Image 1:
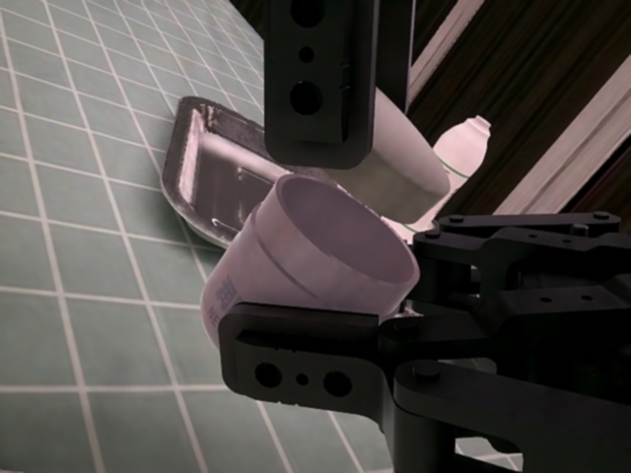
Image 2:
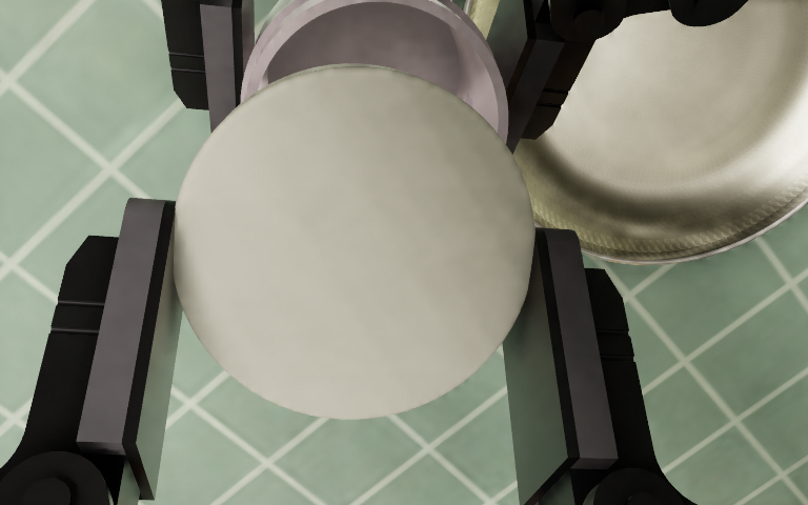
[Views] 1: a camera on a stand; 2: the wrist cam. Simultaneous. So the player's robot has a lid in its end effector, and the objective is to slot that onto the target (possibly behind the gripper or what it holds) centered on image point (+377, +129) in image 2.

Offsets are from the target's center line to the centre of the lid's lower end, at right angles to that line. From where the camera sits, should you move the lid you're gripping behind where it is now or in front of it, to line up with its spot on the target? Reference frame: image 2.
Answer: In front
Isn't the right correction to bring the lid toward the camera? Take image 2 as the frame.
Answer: Yes
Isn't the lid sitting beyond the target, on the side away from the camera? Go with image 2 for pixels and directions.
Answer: Yes
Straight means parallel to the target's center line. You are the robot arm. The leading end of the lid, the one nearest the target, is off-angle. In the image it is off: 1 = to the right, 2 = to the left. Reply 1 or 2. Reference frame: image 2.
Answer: 2
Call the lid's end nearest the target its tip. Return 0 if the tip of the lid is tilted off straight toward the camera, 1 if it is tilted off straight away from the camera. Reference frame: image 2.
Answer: 1
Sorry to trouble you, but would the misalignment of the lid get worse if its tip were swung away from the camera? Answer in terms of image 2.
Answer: Yes
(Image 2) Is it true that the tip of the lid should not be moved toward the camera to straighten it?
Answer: No
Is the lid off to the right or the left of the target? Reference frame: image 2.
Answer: It's off to the left.
